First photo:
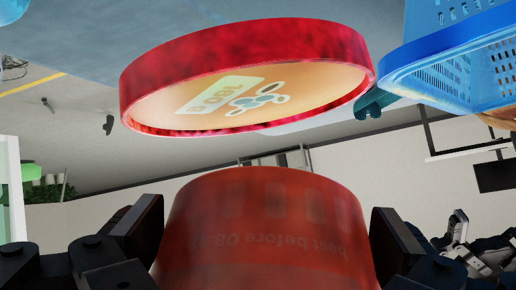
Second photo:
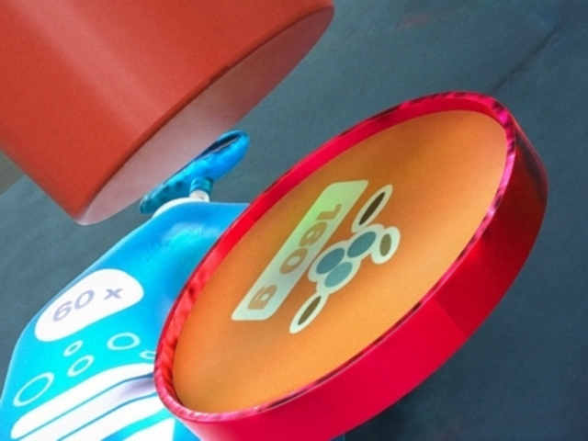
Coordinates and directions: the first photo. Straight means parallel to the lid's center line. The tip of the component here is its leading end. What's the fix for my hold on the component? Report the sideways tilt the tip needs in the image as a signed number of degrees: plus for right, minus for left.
-11.2°

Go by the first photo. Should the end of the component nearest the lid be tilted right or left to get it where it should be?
left

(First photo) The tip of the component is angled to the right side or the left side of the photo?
It is angled to the right side.

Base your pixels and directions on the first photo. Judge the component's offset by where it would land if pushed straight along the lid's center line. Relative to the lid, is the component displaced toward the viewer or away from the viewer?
Away from the viewer

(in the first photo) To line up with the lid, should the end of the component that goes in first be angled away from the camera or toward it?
toward

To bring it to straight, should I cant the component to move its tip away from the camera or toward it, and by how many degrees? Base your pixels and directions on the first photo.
Tip toward the camera, 26.6°

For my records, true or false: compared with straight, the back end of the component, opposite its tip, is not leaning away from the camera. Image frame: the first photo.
True
